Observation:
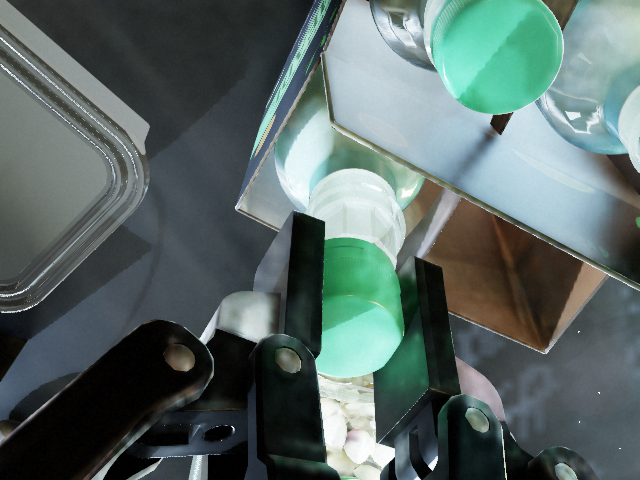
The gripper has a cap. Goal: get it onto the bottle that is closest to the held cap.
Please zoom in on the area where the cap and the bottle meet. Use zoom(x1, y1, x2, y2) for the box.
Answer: zoom(270, 180, 490, 400)
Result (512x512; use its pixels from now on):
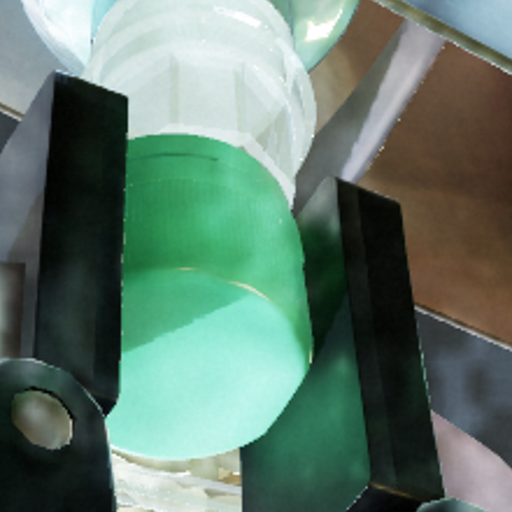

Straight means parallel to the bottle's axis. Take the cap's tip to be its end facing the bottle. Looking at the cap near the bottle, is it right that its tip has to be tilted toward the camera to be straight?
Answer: No

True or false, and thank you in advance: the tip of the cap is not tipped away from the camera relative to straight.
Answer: True

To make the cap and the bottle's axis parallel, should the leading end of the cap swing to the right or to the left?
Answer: right

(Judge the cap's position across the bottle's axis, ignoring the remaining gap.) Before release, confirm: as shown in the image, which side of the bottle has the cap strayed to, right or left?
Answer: Left

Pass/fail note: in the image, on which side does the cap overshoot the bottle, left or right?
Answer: Left

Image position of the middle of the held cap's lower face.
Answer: (168,231)

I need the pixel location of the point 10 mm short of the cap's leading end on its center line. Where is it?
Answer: (173,299)

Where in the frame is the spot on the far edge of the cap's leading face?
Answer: (169,323)

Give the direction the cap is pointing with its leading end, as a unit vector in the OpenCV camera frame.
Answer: [-0.02, -0.60, 0.80]

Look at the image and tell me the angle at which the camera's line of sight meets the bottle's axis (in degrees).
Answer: 31

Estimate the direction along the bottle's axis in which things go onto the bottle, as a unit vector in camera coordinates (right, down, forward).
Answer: [0.03, -0.48, 0.88]

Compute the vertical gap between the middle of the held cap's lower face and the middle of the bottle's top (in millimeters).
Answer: 3.8

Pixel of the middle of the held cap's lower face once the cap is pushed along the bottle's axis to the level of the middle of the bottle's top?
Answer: (168,211)

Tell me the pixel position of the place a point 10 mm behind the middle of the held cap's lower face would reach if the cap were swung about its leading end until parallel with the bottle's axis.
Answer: (168,287)

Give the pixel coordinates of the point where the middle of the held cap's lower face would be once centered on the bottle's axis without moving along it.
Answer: (196,229)
